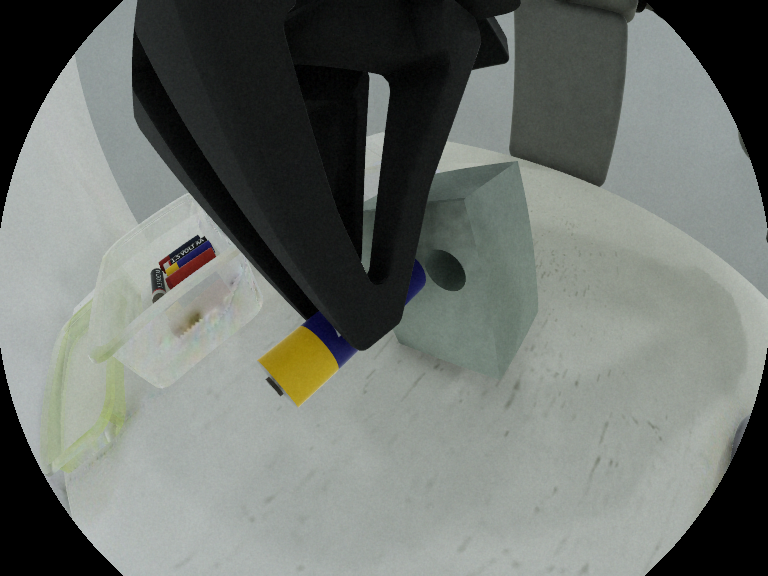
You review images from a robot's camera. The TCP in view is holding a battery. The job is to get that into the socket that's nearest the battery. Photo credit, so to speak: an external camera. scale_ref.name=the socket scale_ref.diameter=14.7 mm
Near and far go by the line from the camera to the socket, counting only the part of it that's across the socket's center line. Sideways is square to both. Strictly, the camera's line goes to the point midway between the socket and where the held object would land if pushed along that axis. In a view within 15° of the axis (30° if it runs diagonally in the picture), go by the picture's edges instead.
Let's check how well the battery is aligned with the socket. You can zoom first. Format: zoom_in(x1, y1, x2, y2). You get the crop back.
zoom_in(180, 170, 460, 450)
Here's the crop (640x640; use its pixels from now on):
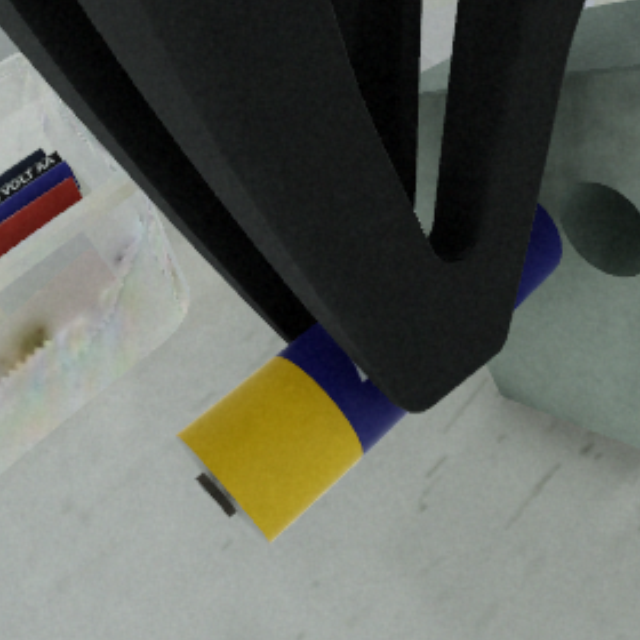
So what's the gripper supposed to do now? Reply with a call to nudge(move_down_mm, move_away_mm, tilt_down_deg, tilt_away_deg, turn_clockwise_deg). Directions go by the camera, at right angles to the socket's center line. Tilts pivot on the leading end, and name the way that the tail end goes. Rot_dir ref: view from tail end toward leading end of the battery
nudge(7.4, -4.8, -1, 6, 0)
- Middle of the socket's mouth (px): (604, 231)
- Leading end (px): (519, 232)
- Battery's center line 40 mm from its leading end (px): (283, 436)
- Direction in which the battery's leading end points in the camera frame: [0.62, -0.53, 0.57]
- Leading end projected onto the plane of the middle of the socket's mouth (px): (550, 205)
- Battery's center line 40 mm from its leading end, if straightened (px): (277, 437)
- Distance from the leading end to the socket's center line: 8.8 mm
